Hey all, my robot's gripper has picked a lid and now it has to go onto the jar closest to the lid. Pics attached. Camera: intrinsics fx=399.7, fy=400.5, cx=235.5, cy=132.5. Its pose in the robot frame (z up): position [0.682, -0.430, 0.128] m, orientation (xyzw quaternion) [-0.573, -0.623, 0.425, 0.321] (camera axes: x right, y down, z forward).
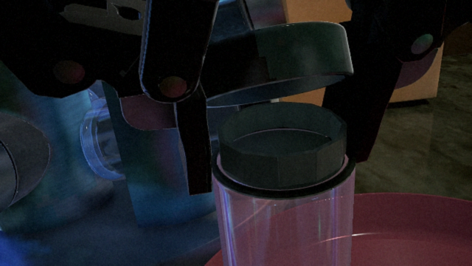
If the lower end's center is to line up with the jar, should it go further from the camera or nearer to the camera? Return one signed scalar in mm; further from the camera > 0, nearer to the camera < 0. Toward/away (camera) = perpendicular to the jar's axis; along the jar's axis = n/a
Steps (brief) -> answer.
Lower end at (273, 92), jar at (280, 125)
Gap along the axis ≈ 10.7 mm
Pushed straight on, it lands at (275, 127)
Its miss has a component of 1.8 px nearer to the camera
Scale that way ≈ 1.47 px/mm
Offset = 1.8 / 1.47 = 1.2 mm
So: 1.2
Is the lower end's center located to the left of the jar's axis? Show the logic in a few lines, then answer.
Lower end at (273, 92), jar at (280, 125)
Gap along the axis ≈ 10.7 mm
Pushed straight on, it lands at (275, 127)
Its miss has a component of 5.2 px to the left
Scale that way ≈ 3.48 px/mm
Offset = 5.2 / 3.48 = 1.5 mm
So: yes
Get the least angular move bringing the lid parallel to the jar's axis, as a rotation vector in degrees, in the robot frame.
[-10, 26, 0]
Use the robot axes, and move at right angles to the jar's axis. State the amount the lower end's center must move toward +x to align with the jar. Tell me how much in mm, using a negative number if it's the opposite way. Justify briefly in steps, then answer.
Move to the right ≈ 1.5 mm, along [-0.06, 1.00, 0.00]
Move further from the camera ≈ 1.2 mm, along [-1.00, -0.06, 0.00]
x: 1.5 × -0.06 + 1.2 × -1.0 = -1.3 mm
So: -1.3
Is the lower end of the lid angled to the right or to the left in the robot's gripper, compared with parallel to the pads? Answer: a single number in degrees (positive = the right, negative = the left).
0
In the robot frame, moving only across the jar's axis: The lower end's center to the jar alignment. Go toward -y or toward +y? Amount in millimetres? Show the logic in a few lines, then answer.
Move to the right ≈ 1.5 mm, along [-0.06, 1.00, 0.00]
Move further from the camera ≈ 1.2 mm, along [-1.00, -0.06, 0.00]
y: 1.5 × 1.0 + 1.2 × -0.06 = 1.4 mm
So: +y, 1.4 mm
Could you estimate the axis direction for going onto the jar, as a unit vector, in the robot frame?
[0.00, 0.00, -1.00]
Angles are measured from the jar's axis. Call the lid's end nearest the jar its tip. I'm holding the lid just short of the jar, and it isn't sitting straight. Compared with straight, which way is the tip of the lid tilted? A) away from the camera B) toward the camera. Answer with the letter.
B
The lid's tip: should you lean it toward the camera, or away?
away
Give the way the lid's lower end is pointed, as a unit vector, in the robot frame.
[0.43, 0.16, -0.89]
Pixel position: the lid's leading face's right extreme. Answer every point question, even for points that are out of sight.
(352, 77)
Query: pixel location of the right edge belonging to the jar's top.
(346, 122)
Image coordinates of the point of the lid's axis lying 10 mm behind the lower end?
(266, 57)
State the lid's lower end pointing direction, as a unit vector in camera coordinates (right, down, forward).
[0.18, 0.98, -0.02]
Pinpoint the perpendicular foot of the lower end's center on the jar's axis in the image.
(278, 90)
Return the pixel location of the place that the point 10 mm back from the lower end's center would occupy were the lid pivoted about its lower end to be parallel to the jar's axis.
(271, 57)
